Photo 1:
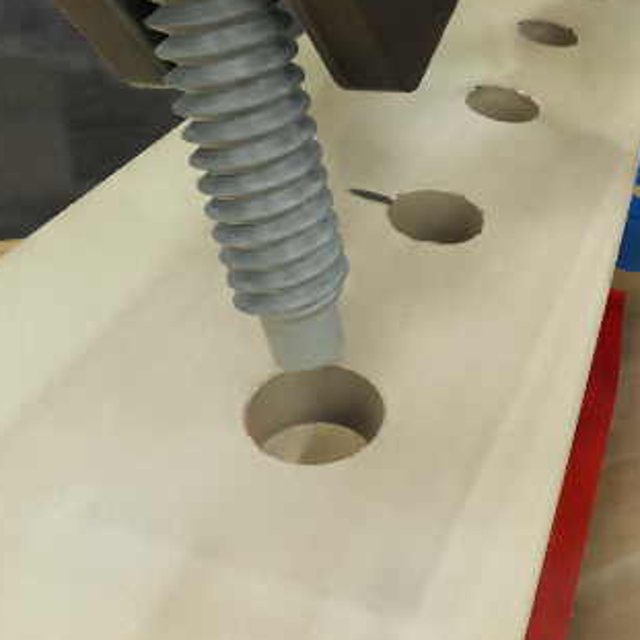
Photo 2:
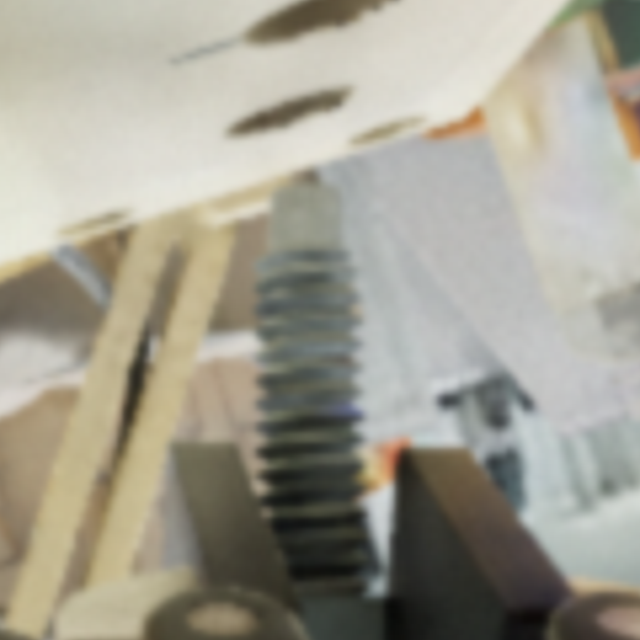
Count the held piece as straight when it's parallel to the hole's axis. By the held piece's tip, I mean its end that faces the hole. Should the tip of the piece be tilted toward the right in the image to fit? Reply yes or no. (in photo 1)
no
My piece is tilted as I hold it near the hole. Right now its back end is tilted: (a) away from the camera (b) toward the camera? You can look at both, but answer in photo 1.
a
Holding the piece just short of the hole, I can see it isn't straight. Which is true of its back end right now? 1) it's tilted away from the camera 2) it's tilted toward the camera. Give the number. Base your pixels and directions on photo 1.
1
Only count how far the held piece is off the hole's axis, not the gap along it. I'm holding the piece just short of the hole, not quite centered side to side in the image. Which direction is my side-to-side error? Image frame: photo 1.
Leftward.
